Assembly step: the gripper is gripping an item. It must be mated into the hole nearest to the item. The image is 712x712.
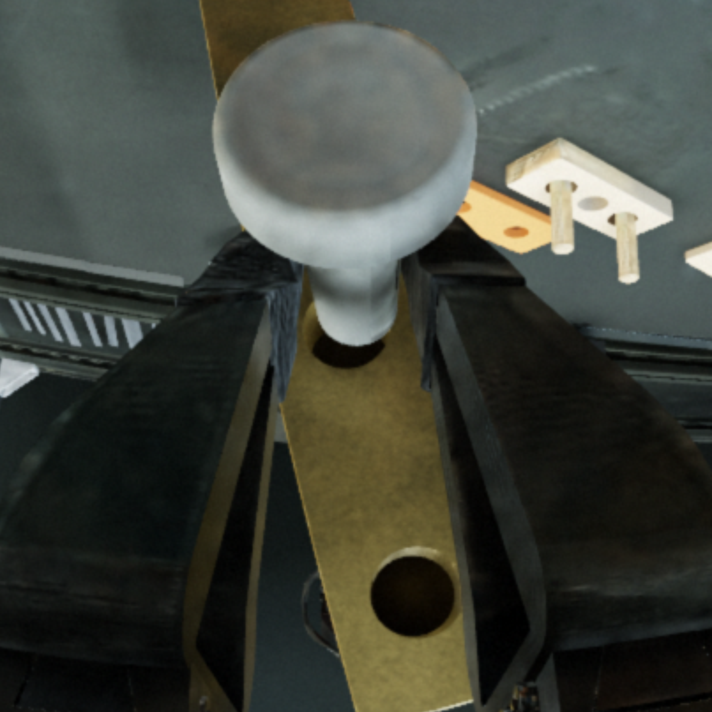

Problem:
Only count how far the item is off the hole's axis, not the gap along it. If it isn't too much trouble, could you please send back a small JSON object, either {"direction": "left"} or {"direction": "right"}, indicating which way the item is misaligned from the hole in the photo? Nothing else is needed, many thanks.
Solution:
{"direction": "right"}

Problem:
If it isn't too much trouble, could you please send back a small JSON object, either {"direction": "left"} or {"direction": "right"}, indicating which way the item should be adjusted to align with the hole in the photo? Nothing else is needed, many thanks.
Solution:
{"direction": "left"}

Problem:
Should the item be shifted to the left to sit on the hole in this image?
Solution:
Yes

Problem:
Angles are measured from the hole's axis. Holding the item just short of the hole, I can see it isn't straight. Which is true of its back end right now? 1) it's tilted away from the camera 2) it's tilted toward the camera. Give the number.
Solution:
1
